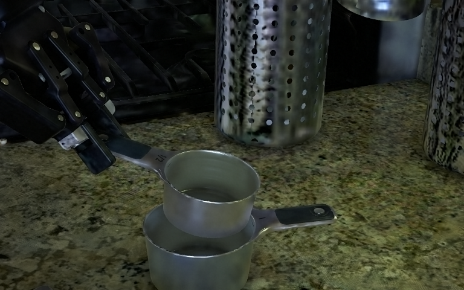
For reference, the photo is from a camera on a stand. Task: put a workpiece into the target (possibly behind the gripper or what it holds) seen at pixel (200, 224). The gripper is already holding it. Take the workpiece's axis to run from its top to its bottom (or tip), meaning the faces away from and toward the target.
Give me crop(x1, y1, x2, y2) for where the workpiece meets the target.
crop(90, 90, 290, 290)
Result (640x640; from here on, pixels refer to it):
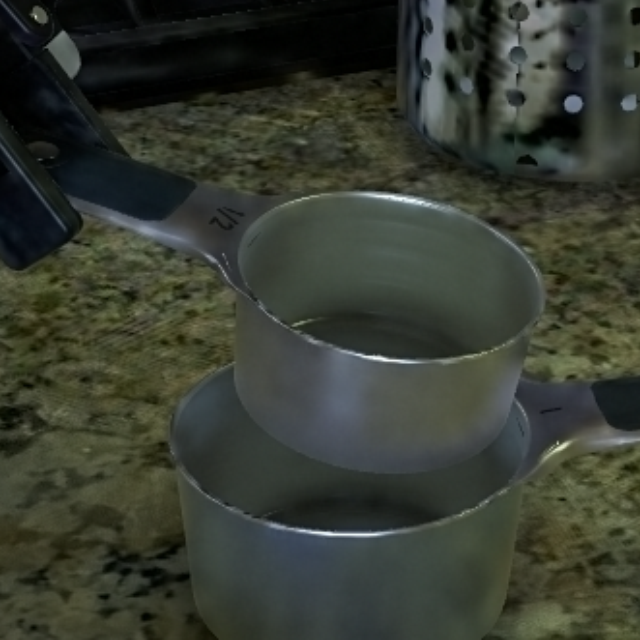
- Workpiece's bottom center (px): (371, 393)
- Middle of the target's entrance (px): (352, 429)
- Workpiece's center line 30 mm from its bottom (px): (388, 288)
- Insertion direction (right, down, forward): [-0.03, 0.90, 0.45]
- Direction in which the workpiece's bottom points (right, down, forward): [-0.15, 0.86, 0.49]
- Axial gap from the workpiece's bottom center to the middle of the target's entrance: 7 mm
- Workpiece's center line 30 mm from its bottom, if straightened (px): (373, 283)
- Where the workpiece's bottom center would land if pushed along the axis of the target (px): (370, 418)
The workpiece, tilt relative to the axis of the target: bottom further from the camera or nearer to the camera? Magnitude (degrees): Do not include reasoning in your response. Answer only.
Further, 3°
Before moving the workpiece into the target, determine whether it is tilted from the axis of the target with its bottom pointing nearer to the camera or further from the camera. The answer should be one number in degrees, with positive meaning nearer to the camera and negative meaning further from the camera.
-3
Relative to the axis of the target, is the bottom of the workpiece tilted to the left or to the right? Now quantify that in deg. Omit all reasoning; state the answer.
Left, 7°
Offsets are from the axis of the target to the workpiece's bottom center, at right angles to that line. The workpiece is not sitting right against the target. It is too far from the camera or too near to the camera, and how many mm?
Too far from the camera, by 5 mm.
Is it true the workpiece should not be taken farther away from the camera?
Yes
